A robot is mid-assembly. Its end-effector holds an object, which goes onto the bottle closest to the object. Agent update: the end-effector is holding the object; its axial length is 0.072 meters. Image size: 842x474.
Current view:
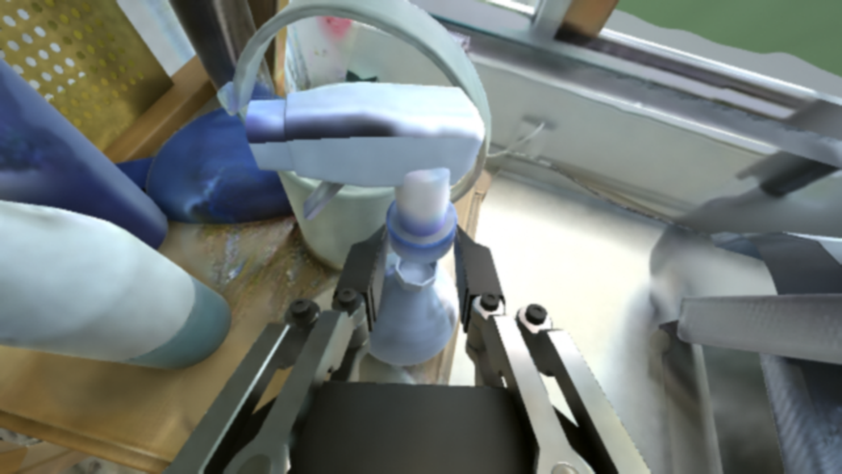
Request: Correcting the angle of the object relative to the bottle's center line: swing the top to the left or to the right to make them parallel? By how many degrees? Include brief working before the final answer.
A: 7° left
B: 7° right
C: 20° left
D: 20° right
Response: Lower end at (421, 234)
50 mm back along its center line: (423, 159)
If it were straight, that would be at (440, 163)
The difference has a component of 18.2 px to the left
At about 2.88 px/mm, that's 18.2 / 2.88 = 6.3 mm
Its top leans asin(6.3 / 50) = 7° that way, so its lower end points to the right
Final answer: B
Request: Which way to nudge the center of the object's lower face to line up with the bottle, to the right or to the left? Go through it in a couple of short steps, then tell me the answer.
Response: Lower end at (421, 234), bottle at (417, 265)
Gap along the axis ≈ 36.6 mm
Pushed straight on, it lands at (413, 264)
Its miss has a component of 4.4 px to the left
Scale that way ≈ 1.66 px/mm
Offset = 4.4 / 1.66 = 2.7 mm
Final answer: right
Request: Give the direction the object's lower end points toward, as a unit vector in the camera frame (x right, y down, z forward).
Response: [-0.01, 0.52, 0.86]
